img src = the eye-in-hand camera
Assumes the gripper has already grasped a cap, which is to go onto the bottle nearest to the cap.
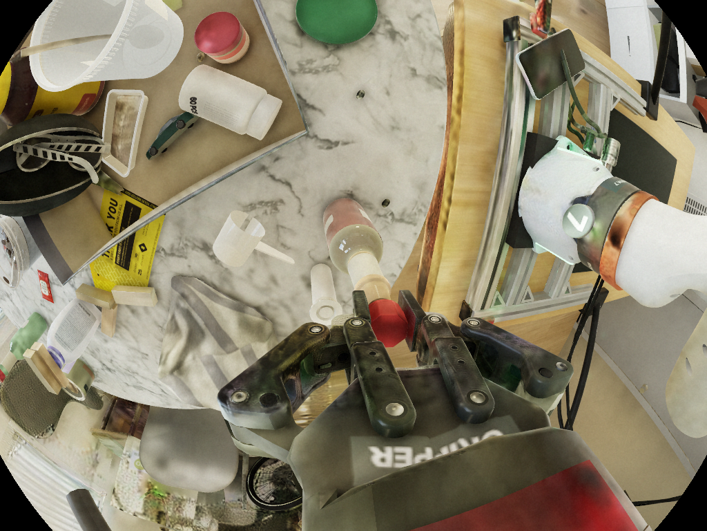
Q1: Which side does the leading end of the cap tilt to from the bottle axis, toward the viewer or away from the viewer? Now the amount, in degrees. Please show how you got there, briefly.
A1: If it were straight, the cap would be seen about 43° from end-on
It's seen about 37° from end-on
Its back end leans 43 - 37 = 6° toward the viewer, so its leading end points away from the viewer
Final answer: 6° away

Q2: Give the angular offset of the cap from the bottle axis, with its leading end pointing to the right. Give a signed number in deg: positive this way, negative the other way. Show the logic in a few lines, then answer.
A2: Leading end at (382, 316)
10 mm back along its center line: (385, 326)
If it were straight, that would be at (387, 327)
The difference has a component of 1.1 px to the left
At about 1.8 px/mm, that's 1.1 / 1.8 = 0.6 mm
Its back end leans asin(0.6 / 10) = 3° that way, so its leading end points to the right
Final answer: 3

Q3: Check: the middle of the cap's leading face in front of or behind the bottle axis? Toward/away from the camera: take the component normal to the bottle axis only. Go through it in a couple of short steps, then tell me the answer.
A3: Leading end at (382, 316), bottle at (379, 309)
Gap along the axis ≈ 16.5 mm
Pushed straight on, it lands at (376, 299)
Its miss has a component of 9.9 px toward the viewer
Scale that way ≈ 1.19 px/mm
Offset = 9.9 / 1.19 = 8.3 mm
Final answer: in front
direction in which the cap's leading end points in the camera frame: [-0.08, -0.43, 0.90]
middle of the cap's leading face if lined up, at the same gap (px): (385, 325)
